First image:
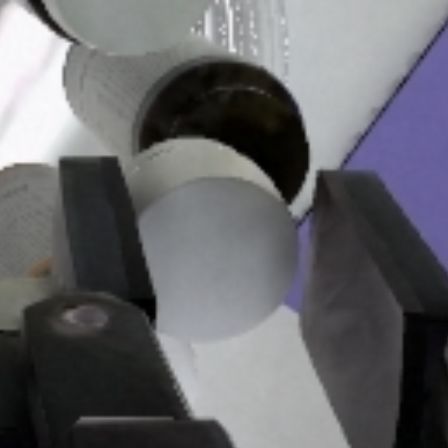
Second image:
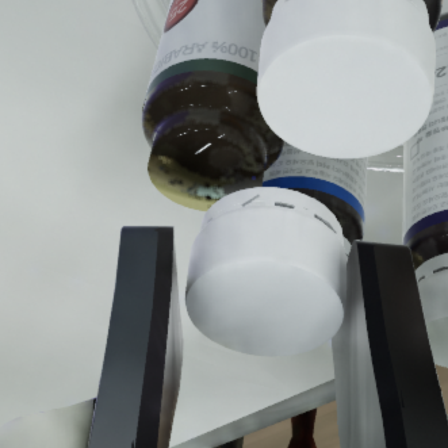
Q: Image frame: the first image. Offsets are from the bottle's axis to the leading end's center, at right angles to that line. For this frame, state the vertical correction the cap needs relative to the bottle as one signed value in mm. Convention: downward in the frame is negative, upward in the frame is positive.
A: +3.7 mm
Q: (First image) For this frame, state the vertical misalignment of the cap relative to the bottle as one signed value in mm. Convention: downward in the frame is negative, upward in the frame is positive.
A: -3.7 mm
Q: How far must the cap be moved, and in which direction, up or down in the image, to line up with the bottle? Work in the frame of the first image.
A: 3.7 mm up
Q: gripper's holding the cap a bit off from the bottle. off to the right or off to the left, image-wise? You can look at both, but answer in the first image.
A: to the left
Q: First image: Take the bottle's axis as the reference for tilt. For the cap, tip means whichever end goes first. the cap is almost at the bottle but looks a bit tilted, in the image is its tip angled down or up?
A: its tip is angled up.
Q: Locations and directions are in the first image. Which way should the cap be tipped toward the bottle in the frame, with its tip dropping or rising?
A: dropping
